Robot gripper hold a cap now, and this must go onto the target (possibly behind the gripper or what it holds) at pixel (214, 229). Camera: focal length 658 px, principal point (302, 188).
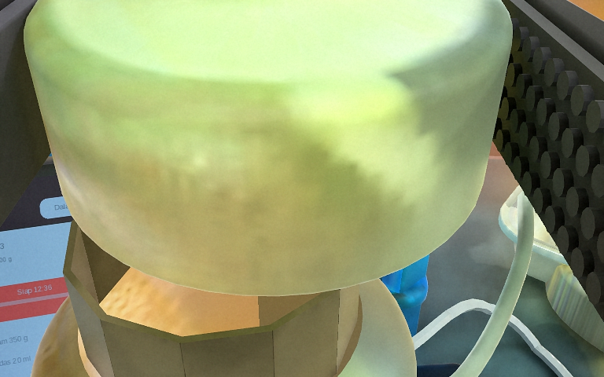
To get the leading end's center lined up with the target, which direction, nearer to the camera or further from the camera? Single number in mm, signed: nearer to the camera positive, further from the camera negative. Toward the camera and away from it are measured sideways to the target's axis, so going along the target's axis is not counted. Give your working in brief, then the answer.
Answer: Leading end at (274, 153), target at (214, 229)
Gap along the axis ≈ 25.9 mm
Pushed straight on, it lands at (277, 274)
Its miss has a component of 48.8 px nearer to the camera
Scale that way ≈ 3.46 px/mm
Offset = 48.8 / 3.46 = 14.1 mm
Final answer: -14.1

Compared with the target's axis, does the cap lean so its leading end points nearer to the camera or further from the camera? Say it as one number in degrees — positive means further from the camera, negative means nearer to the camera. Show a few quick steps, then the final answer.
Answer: If it were straight, the cap would be seen about 57° from end-on
It's seen about 57° from end-on
Its tail end leans 57 - 57 = 0°
Final answer: 0
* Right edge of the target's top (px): (359, 219)
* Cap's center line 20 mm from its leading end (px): (271, 34)
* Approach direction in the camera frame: [0.00, 0.81, 0.58]
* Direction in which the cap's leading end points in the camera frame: [-0.01, 0.81, 0.59]
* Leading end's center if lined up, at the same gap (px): (203, 114)
